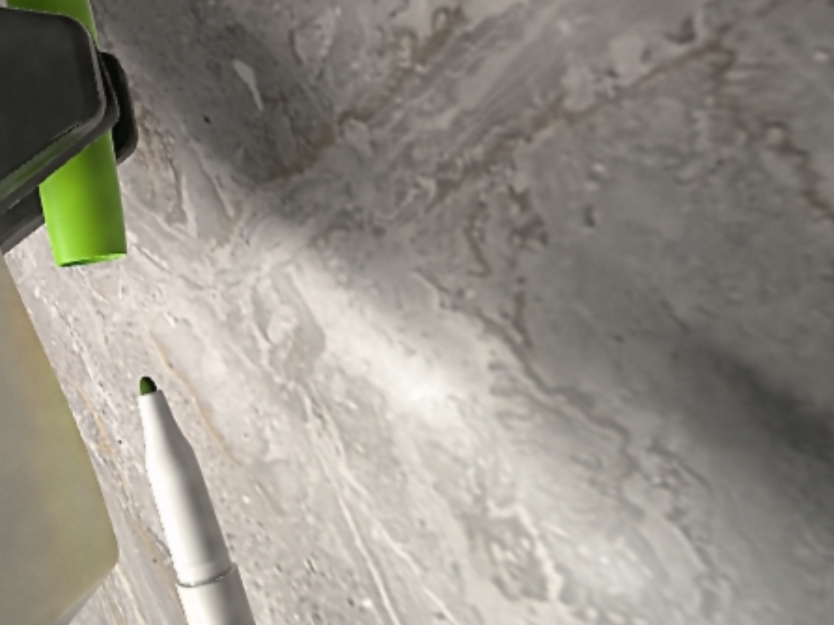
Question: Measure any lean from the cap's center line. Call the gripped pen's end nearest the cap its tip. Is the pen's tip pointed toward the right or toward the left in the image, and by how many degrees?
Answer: Toward the left, 8°
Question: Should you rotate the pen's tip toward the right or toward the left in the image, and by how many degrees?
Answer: Toward the right, 8°
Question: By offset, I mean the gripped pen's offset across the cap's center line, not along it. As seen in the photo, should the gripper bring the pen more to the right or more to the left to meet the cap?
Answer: It should bring it more to the left.
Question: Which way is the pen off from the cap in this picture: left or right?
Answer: right
